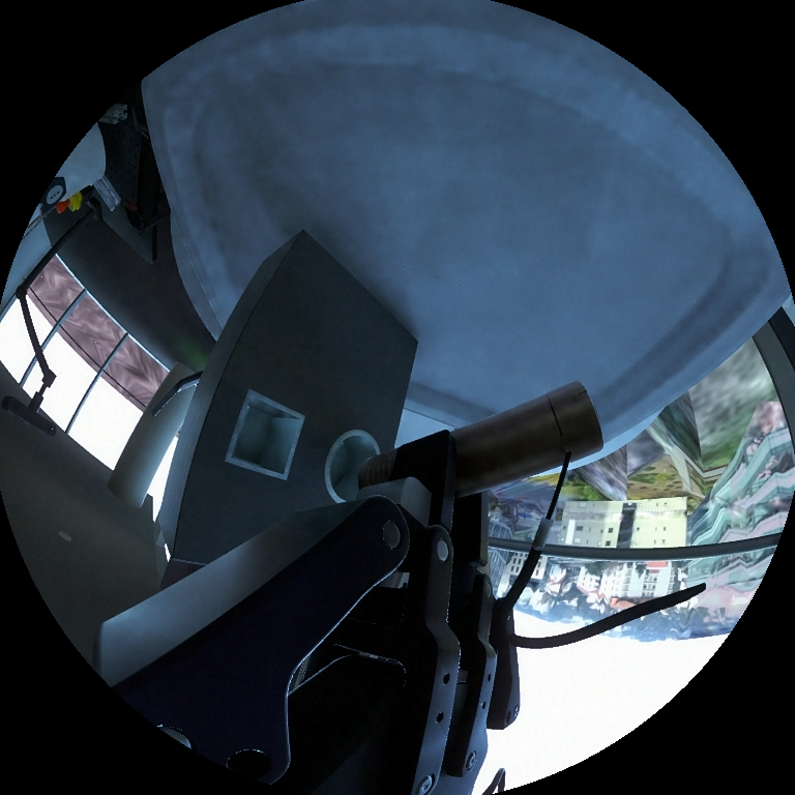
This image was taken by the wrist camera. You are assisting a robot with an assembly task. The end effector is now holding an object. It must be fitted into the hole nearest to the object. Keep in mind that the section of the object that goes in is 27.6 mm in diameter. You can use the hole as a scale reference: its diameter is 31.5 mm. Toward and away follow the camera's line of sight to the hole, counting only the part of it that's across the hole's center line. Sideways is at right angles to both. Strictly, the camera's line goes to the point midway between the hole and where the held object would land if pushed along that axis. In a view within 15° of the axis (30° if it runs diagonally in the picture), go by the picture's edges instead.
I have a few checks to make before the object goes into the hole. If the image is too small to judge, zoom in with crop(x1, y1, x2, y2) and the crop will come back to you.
crop(270, 360, 580, 670)
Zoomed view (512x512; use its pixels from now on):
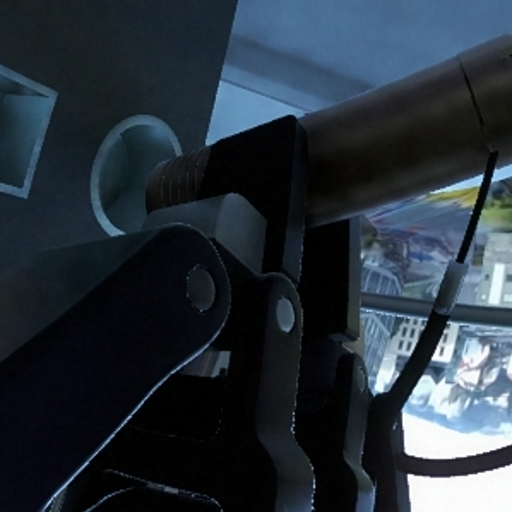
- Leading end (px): (178, 209)
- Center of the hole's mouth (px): (141, 179)
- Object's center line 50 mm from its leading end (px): (355, 156)
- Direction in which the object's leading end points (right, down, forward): [-0.81, 0.38, 0.46]
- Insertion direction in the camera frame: [-0.80, 0.03, 0.60]
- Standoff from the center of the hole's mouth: 12.1 mm
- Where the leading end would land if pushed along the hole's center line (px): (146, 202)
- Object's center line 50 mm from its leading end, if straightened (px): (358, 242)
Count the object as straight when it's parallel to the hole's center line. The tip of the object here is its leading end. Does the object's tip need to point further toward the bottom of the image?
No
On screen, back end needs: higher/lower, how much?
Lower, 22°
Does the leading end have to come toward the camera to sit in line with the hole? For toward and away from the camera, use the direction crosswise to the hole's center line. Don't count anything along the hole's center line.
Yes
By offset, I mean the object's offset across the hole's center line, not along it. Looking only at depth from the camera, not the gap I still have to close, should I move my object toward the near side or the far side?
Toward the near side.
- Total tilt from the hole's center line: 22°
